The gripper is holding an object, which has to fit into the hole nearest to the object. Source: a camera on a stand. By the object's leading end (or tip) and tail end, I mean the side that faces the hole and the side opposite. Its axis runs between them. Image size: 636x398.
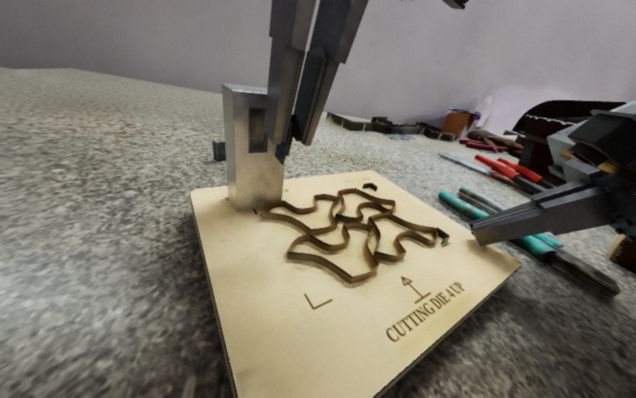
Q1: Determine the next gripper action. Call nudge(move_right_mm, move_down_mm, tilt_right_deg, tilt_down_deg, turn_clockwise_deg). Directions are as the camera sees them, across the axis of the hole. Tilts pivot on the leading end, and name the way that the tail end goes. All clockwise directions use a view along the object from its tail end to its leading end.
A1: nudge(-8.8, 2.2, 2, -6, -4)
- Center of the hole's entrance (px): (258, 131)
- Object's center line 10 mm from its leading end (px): (292, 143)
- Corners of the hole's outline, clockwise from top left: (248, 107), (269, 108), (267, 152), (248, 153)
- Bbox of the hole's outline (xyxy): [248, 107, 269, 153]
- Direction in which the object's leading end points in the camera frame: [-0.50, -0.61, 0.62]
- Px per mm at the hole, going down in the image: 1.6
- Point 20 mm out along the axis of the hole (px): (271, 142)
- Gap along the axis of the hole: 20.5 mm
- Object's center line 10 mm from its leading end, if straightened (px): (293, 141)
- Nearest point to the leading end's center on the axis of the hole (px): (271, 142)
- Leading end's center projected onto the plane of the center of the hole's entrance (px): (271, 125)
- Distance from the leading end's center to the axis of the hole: 9.1 mm
